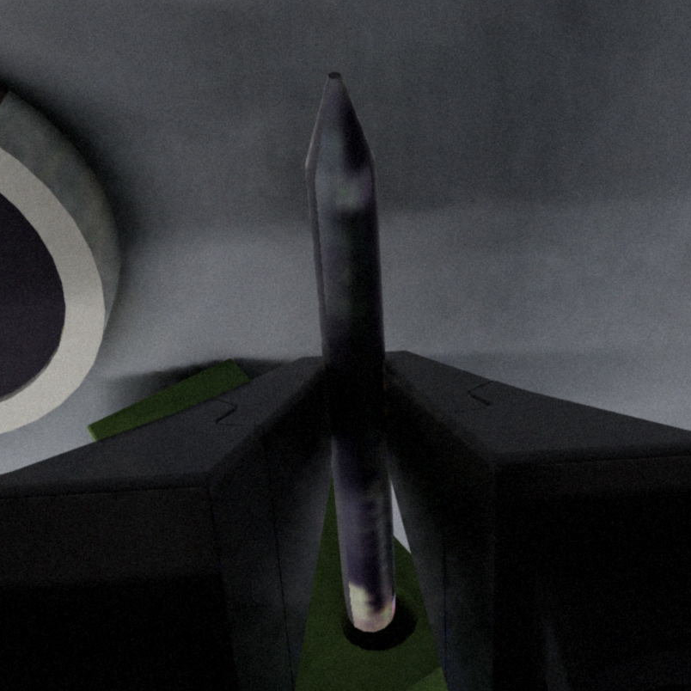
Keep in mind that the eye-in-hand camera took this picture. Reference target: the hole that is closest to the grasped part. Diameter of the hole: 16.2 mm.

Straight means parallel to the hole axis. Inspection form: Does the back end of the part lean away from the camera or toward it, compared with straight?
The back end leans 7° toward the camera.
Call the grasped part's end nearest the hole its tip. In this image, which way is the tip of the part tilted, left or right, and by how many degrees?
Left, 3 degrees
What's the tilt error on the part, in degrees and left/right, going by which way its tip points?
3° left
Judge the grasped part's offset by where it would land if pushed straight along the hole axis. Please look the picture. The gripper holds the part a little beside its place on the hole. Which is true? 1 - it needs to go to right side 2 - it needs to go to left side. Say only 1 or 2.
1
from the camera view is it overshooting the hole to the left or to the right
to the left
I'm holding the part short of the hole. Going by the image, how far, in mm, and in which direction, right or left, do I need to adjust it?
1.5 mm, right
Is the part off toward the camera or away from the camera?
away from the camera
